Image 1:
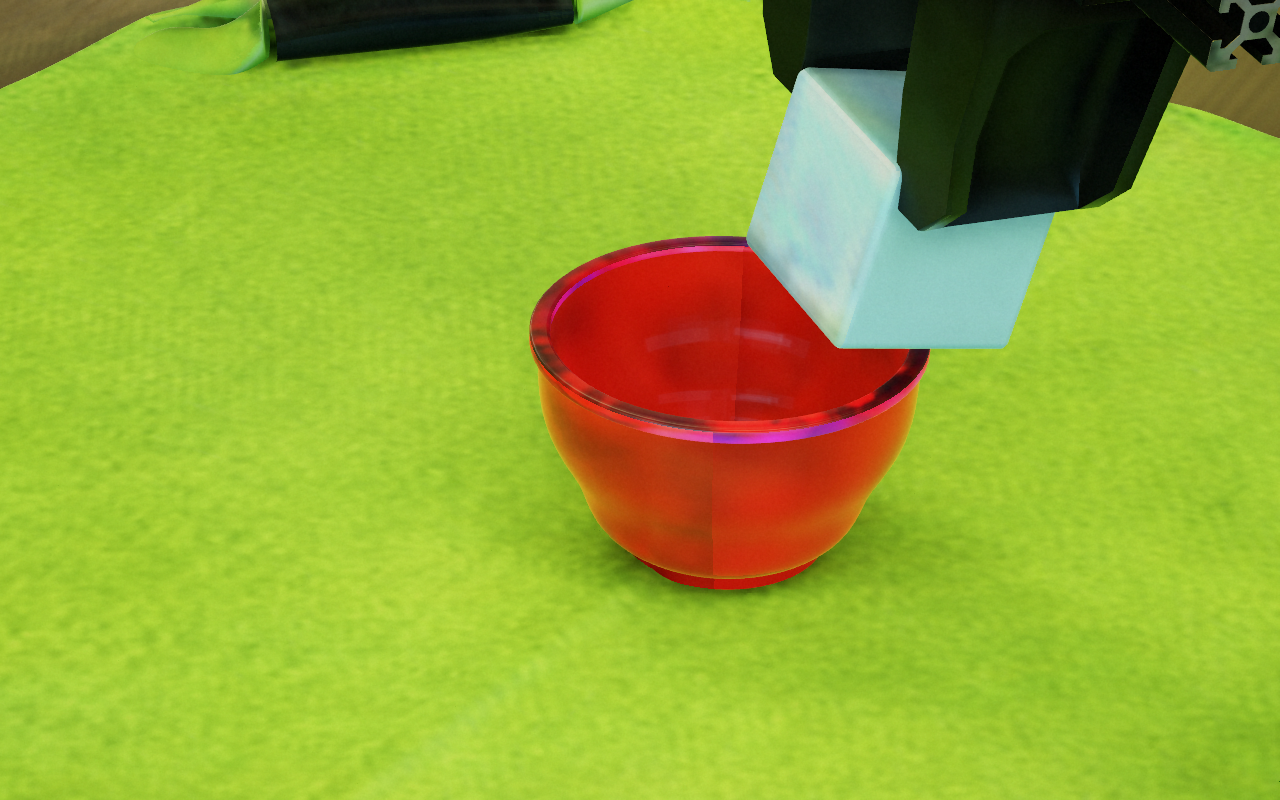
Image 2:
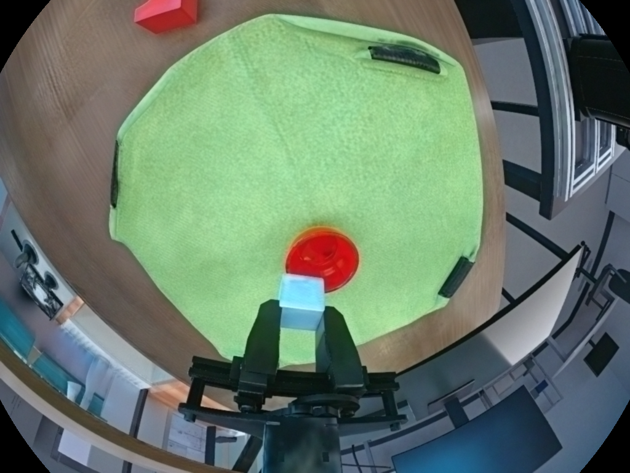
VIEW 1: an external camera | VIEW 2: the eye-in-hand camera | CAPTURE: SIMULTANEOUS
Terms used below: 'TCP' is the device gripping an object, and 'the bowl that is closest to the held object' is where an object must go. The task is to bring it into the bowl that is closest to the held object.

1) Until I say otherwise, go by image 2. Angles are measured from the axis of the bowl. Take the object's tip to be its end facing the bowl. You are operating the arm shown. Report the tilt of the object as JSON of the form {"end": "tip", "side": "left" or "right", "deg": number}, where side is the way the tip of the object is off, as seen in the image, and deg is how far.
{"end": "tip", "side": "right", "deg": 10}
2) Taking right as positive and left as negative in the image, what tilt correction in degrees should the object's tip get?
-10°
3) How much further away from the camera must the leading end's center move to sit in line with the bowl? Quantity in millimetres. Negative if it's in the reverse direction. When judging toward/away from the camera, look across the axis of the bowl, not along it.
-5.6
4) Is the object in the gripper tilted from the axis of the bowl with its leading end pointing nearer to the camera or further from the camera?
Nearer
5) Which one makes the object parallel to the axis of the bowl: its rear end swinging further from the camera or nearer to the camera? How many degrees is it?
Nearer, 10 degrees
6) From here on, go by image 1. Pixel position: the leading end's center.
(873, 297)
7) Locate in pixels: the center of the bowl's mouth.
(729, 328)
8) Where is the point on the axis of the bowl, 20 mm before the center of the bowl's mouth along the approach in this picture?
(735, 176)
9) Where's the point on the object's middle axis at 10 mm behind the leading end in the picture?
(899, 222)
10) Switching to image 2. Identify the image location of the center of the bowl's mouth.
(323, 265)
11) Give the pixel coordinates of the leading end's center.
(300, 287)
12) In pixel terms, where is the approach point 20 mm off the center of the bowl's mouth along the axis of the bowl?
(329, 285)
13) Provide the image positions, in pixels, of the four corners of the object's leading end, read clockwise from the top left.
(282, 272), (324, 277), (315, 300), (278, 295)
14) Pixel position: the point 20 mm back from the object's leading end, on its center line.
(299, 314)
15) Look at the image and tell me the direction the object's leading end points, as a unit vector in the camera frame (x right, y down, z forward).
[-0.01, -0.64, 0.77]
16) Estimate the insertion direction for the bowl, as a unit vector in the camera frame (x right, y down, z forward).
[-0.15, -0.47, 0.87]
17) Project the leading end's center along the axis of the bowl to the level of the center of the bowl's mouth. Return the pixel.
(298, 278)
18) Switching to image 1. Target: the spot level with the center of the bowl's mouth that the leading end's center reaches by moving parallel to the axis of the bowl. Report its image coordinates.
(869, 362)
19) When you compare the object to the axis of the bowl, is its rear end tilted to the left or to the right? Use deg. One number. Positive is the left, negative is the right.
-14
